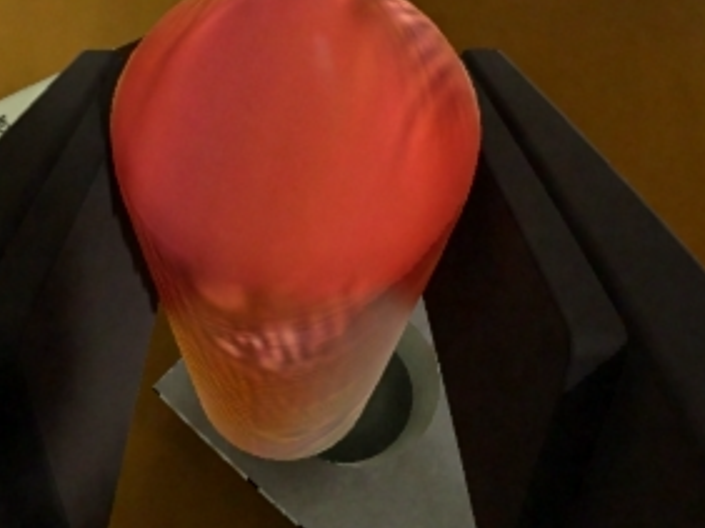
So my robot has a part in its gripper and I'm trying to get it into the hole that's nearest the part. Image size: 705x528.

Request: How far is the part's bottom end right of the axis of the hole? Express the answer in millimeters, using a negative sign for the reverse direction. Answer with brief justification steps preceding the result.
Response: Leading end at [283, 377], hole at [357, 383]
Gap along the axis ≈ 6.1 mm
Pushed straight in, it lands at [283, 380]
Its miss has a component of 74.1 px left
Scale that way ≈ 6.24 px/mm
Offset = 74.1 / 6.24 = 11.9 mm
So: -11.9

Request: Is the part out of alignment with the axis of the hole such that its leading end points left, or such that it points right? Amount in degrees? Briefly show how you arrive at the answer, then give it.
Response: Leading end at [283, 377]
50 mm back along its center line: [285, 235]
If it were straight, that would be at [280, 326]
The difference has a component of 5.1 px right
At about 11.1 px/mm, that's 5.1 / 11.1 = 0.5 mm
Its tail end leans asin(0.5 / 50) = 1° that way, so its leading end points left
So: Left, 1 degree

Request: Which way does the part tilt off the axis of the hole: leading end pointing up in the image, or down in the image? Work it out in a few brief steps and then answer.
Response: Leading end at [283, 377]
50 mm back along its center line: [285, 235]
If it were straight, that would be at [280, 326]
The difference has a component of 92.3 px up in the image
At about 10.78 px/mm, that's 92.3 / 10.78 = 8.6 mm
Its tail end leans asin(8.6 / 50) = 10° that way, so its leading end points down in the image
So: Down

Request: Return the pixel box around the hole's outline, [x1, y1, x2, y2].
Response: [273, 302, 439, 466]

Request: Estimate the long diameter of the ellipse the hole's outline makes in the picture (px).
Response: 167 px

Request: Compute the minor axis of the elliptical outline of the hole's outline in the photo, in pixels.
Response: 163 px

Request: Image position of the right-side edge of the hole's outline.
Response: [440, 380]

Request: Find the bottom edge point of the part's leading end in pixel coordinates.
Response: [283, 461]

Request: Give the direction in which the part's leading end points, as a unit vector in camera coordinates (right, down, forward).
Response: [0.00, 0.54, 0.84]

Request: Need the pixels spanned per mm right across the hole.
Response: 6.2
